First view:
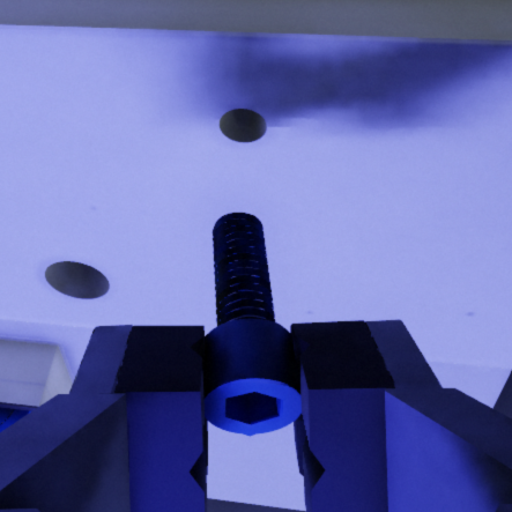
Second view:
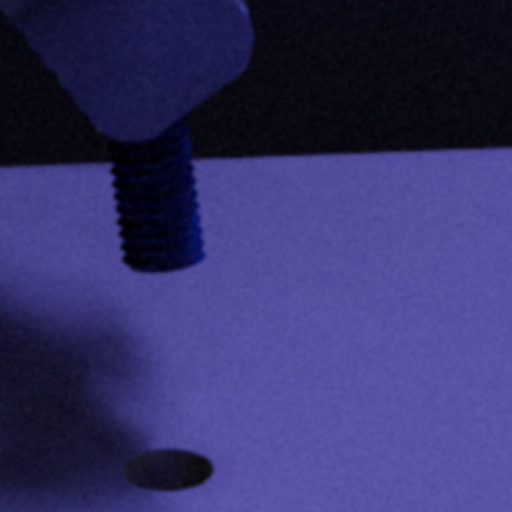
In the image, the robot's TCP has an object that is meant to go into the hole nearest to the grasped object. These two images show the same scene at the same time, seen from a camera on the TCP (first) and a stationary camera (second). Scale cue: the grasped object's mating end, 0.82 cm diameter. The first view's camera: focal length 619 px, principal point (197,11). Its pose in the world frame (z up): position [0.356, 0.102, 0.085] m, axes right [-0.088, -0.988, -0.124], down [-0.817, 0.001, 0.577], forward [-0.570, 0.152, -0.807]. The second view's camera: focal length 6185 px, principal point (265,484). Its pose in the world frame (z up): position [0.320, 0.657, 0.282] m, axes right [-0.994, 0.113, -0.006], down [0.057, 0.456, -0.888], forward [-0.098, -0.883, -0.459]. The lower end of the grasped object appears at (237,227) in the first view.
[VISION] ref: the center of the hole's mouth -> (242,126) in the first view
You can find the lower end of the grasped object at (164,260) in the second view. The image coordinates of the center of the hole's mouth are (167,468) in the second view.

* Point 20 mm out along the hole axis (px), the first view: (235,213)
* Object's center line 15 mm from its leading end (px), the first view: (244,311)
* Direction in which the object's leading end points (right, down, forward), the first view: [0.00, -0.50, 0.87]
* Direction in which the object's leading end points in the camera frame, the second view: [0.11, 0.93, 0.34]
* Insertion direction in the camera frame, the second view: [0.01, 0.89, 0.46]
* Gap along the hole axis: 23 mm
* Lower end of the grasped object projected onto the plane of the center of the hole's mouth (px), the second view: (167,466)
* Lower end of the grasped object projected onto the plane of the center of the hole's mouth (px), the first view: (246,126)
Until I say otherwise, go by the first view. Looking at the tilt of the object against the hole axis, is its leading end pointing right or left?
Left
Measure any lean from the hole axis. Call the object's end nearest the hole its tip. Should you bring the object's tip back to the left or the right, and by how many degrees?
The right, 7°
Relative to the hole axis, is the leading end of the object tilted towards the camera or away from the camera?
Away
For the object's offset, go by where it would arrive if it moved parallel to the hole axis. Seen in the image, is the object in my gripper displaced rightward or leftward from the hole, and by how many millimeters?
Rightward, 1 mm
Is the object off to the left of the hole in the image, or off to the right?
It's off to the right.
